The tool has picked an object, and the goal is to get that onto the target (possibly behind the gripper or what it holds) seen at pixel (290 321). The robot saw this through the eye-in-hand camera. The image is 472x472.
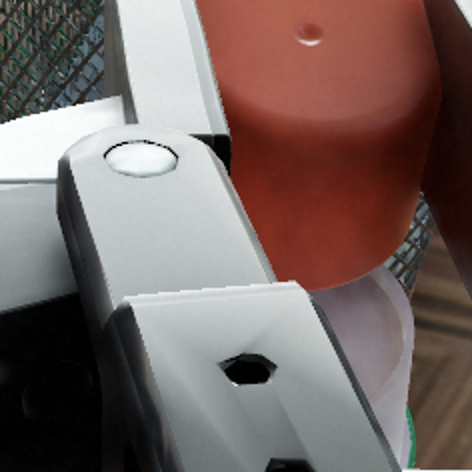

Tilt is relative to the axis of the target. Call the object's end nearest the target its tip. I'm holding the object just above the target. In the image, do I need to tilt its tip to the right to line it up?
Yes

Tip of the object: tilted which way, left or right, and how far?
6° to the left

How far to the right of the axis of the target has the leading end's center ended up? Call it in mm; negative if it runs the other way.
-1

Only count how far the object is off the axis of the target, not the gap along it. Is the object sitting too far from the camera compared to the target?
Yes

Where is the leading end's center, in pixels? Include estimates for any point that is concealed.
(280, 184)

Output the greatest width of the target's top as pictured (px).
247

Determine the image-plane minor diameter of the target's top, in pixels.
199

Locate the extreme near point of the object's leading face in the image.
(276, 292)

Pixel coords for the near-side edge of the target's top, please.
(286, 427)

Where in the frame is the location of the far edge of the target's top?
(293, 225)

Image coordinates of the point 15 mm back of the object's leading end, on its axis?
(299, 82)

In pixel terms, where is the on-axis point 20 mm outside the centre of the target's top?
(296, 185)

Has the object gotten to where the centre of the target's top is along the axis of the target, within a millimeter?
no

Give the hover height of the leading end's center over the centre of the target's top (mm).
5

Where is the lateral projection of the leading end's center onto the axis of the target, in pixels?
(291, 288)

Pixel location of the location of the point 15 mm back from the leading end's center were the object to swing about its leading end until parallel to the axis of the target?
(284, 79)

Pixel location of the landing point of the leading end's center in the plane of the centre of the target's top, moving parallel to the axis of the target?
(279, 217)
